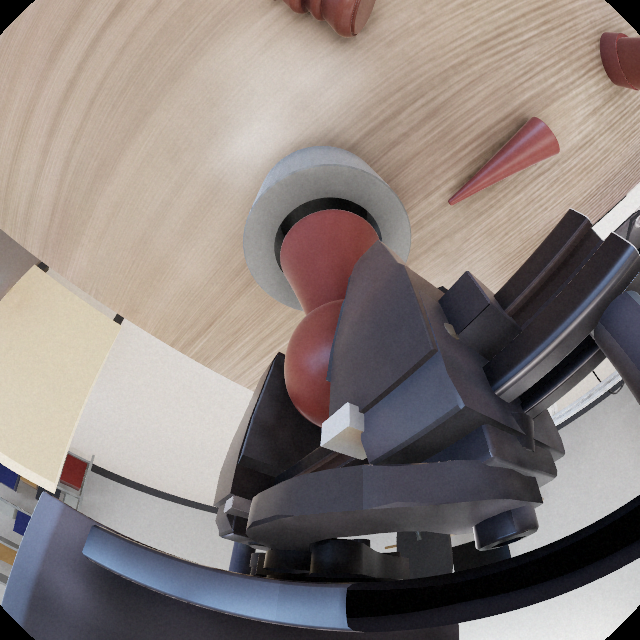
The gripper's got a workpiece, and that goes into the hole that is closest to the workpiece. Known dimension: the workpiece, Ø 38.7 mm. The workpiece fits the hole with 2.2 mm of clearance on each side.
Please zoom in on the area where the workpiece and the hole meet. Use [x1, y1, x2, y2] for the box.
[230, 130, 420, 320]
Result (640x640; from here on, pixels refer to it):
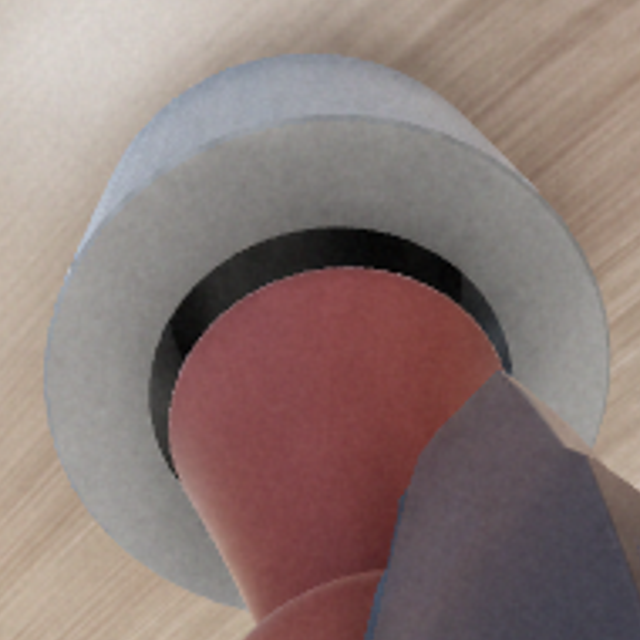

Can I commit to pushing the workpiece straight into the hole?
Yes. It's lined up and straight, so slide it straight in.

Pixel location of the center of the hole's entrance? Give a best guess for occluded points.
(333, 401)

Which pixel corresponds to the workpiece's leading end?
(339, 418)

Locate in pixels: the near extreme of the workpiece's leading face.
(312, 265)

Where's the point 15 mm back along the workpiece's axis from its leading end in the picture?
(355, 490)

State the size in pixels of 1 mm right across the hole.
8.5

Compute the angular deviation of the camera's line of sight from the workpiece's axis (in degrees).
30°

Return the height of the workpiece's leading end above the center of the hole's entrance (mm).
4.1 mm

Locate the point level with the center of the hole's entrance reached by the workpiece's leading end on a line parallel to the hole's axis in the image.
(336, 402)

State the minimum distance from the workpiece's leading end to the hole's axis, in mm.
0.5 mm
